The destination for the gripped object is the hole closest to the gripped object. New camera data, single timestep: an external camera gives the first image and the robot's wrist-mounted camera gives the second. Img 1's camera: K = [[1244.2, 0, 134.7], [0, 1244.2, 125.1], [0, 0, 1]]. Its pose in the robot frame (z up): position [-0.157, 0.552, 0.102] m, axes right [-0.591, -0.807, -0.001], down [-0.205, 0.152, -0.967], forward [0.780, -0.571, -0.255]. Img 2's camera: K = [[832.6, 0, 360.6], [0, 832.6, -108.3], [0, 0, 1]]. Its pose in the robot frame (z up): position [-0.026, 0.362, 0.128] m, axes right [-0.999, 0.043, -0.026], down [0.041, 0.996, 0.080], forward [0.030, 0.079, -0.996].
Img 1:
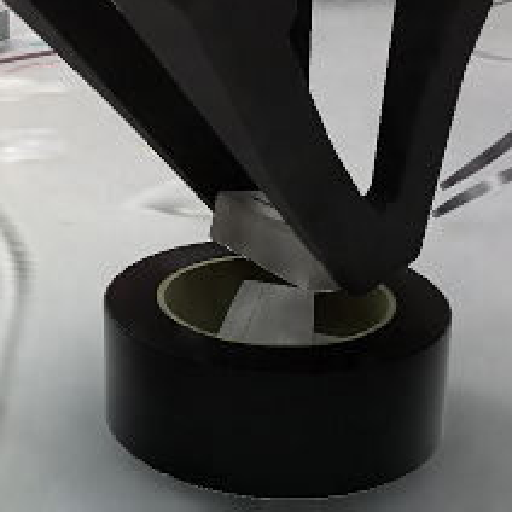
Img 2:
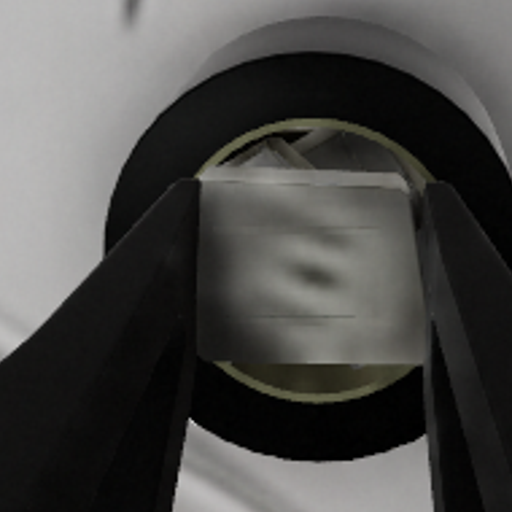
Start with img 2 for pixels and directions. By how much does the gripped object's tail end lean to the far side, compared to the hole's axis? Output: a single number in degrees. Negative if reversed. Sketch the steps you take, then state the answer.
If it were straight, the gripped object would be seen about 28° from end-on
It's seen about 16° from end-on
Its tail end leans 28 - 16 = 12° to the near side, so its leading end points to the far side
So: -12
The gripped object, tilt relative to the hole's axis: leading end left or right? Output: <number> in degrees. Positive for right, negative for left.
0
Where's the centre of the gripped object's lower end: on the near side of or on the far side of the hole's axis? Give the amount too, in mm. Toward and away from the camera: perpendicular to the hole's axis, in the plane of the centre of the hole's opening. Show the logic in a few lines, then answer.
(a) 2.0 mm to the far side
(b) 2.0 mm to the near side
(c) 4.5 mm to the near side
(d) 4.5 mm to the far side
Img 2: leading end at (314, 250), hole at (314, 263)
Img 1: leading end at (298, 262), hole at (275, 296)
Let g be the gap along the axis, d the offset away from img 2's camera, and s the offset to the right in img 2
s ≈ -0.2 mm
In img 2 it looks -1.5 mm out along the axis: 0.48 g + 0.88 d = -1.5
In img 1 it looks 5.7 mm out along the axis: 0.92 g - 0.2 d - 0.32 s = 5.7
Solving: g = 5.1 mm, d = -4.5 mm
So: c
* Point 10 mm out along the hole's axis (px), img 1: (277, 239)
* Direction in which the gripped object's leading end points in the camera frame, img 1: [-0.19, 0.97, 0.17]
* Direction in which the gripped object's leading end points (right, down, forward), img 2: [-0.01, 0.13, 0.99]
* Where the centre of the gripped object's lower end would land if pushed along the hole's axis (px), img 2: (317, 230)
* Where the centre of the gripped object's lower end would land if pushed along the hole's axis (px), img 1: (297, 291)
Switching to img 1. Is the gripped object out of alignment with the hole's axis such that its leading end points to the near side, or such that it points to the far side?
Near side
